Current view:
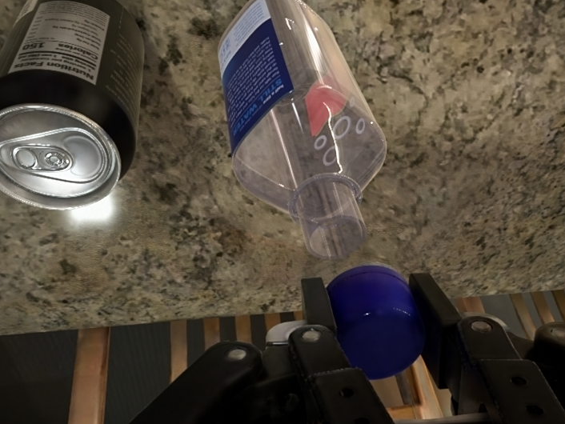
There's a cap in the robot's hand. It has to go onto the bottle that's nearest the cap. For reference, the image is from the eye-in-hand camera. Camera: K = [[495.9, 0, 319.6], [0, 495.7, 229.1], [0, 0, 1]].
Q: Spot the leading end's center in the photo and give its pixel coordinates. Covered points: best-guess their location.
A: (365, 302)
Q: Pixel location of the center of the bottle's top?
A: (336, 238)
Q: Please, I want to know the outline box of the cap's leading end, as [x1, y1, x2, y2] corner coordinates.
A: [319, 264, 410, 337]
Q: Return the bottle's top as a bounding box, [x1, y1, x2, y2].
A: [305, 215, 366, 259]
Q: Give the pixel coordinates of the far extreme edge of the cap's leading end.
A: (375, 335)
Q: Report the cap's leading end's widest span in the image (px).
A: 92 px
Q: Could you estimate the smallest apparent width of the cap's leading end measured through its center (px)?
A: 71 px
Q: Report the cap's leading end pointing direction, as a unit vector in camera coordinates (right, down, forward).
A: [-0.10, -0.50, 0.86]
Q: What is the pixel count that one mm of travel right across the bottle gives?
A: 2.5
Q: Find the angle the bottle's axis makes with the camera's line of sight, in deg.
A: 48°
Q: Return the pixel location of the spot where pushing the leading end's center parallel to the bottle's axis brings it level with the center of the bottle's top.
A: (340, 225)
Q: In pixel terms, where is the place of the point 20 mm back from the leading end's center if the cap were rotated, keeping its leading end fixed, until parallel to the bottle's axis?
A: (382, 354)
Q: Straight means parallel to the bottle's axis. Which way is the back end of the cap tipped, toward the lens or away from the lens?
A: Toward the lens
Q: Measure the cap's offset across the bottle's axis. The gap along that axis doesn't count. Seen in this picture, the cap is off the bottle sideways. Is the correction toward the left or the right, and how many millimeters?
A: Toward the left, 3.0 mm
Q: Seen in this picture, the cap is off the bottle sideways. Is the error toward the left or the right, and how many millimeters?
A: Toward the right, 3.0 mm
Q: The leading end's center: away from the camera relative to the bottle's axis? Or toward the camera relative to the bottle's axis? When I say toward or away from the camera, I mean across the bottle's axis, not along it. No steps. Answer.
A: toward
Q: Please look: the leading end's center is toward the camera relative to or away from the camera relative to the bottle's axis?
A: toward
